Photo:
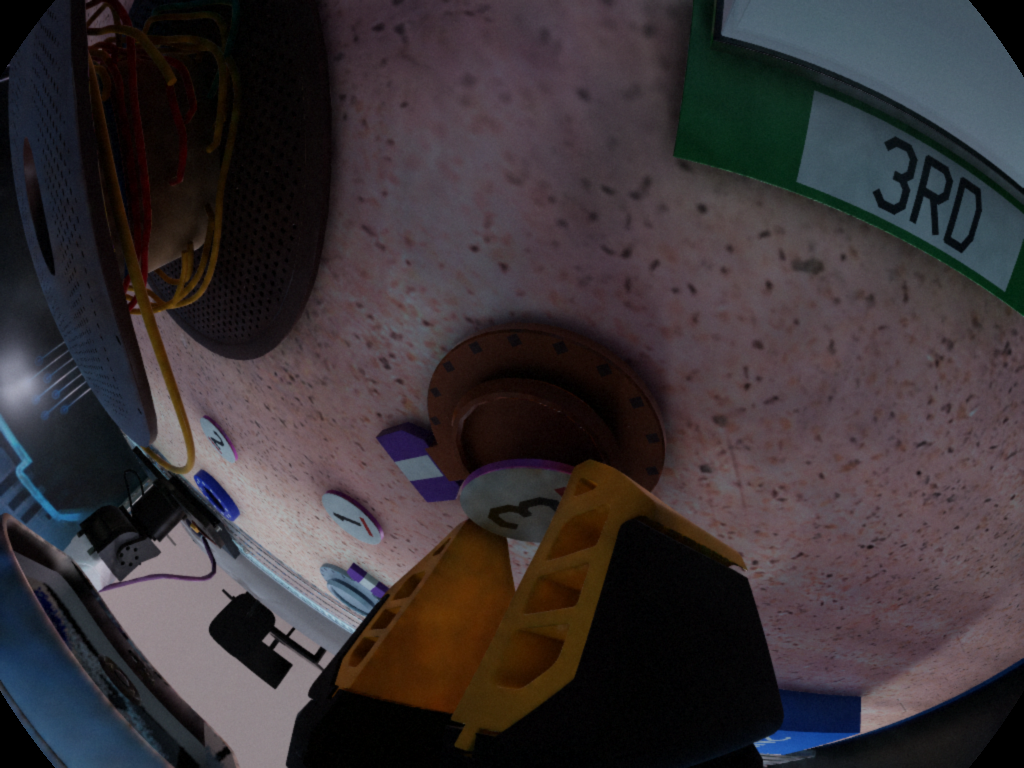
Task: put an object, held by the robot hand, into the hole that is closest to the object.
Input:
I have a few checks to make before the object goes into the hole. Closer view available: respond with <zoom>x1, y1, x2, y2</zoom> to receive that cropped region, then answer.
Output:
<zoom>410, 320, 700, 610</zoom>
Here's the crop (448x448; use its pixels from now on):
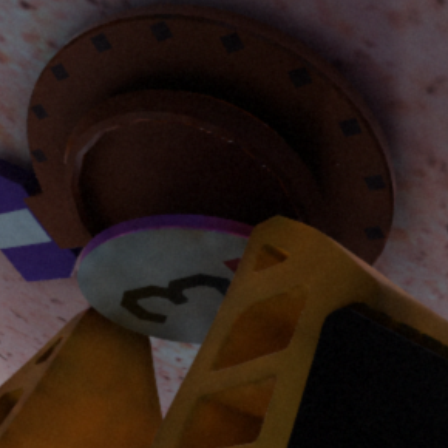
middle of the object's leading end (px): [194, 280]
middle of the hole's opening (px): [181, 221]
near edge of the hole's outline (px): [218, 136]
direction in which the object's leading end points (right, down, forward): [0.12, -0.68, 0.72]
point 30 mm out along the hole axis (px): [111, 356]
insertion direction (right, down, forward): [0.37, -0.53, 0.76]
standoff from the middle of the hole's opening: 6.7 mm
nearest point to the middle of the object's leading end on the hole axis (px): [168, 247]
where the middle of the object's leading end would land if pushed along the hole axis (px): [206, 253]
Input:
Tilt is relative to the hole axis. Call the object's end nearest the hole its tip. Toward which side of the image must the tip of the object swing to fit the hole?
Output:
Right
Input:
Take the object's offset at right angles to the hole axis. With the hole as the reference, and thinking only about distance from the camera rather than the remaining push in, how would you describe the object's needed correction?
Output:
Closer to the camera
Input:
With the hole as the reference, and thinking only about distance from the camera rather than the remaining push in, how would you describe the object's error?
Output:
Further from the camera than the target
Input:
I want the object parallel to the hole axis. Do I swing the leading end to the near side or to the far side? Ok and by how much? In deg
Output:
far side, 5.0 degrees
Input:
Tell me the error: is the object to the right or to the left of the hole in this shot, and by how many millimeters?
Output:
To the right, 6.5 millimeters
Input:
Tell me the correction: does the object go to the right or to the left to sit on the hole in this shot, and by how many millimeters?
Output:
To the left, 6.5 millimeters
